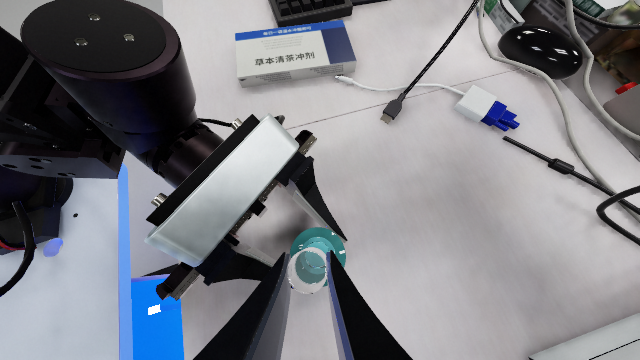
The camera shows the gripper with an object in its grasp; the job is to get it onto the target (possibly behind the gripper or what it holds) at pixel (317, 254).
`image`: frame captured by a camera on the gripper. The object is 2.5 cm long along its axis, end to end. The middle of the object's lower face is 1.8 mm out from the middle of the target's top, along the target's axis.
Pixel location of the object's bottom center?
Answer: (311, 265)

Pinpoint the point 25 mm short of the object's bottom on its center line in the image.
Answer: (307, 271)

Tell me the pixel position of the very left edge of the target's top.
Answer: (305, 254)

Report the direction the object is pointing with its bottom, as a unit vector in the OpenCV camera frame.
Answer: [0.05, 0.29, 0.96]

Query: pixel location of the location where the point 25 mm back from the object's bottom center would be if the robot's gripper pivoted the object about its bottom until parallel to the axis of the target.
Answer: (309, 267)

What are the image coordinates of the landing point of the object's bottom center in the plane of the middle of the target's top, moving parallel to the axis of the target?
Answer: (311, 265)

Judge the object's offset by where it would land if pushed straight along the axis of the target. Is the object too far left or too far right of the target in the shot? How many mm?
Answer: Left, 3.3 mm

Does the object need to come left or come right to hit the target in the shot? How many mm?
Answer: Right, 3.3 mm

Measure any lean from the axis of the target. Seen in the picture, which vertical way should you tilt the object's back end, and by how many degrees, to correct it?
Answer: Up, 4°

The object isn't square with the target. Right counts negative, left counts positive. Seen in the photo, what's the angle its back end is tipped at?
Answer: 3°

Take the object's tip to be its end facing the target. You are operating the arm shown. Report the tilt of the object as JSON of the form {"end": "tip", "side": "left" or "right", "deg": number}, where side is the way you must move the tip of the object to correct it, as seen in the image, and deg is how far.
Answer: {"end": "tip", "side": "left", "deg": 3}

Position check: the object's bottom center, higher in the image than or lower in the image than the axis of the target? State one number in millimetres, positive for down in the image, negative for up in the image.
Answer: 6.4

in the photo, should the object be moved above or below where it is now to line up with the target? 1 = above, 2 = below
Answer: 1
